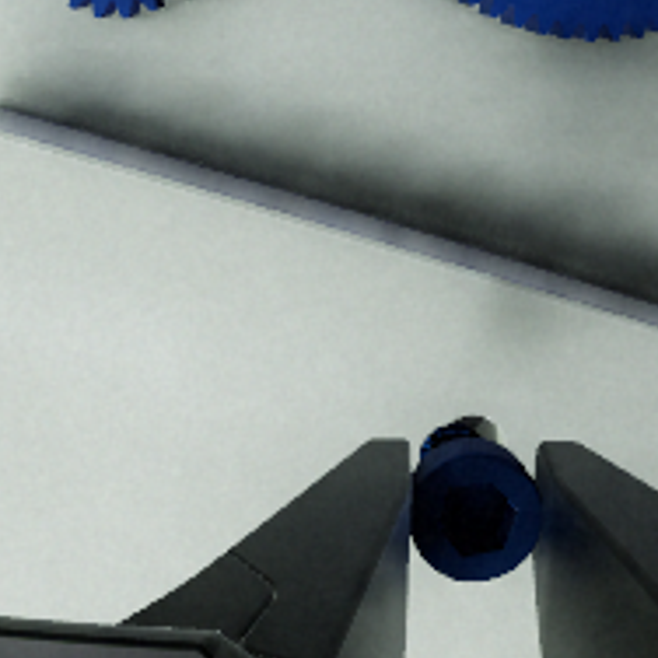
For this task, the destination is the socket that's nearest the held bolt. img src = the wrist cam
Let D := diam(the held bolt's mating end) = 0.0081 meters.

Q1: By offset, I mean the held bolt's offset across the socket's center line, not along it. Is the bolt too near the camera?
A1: Yes

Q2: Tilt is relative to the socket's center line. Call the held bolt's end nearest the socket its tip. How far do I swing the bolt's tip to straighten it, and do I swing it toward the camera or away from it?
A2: 13°, toward the camera

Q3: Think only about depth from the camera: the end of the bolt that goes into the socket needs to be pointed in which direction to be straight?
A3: Toward the camera

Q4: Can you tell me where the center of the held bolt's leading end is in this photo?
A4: (453, 456)

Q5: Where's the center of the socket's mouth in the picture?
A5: (471, 447)

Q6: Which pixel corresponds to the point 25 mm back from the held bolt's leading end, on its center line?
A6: (473, 510)

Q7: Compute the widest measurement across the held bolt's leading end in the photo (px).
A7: 69 px

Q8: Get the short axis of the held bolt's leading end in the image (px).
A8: 67 px

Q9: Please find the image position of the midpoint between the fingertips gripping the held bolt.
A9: (468, 491)

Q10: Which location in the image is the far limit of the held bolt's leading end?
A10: (464, 488)

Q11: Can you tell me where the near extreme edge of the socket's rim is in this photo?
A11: (460, 417)

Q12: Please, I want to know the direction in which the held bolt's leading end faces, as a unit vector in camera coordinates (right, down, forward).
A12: [-0.01, -0.08, 1.00]

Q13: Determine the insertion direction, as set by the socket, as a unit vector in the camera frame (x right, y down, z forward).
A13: [-0.07, -0.30, 0.95]

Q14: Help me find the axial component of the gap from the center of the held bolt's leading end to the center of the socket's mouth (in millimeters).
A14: 15.8 mm

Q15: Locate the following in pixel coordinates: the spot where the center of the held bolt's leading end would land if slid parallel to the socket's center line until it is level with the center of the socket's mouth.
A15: (436, 405)
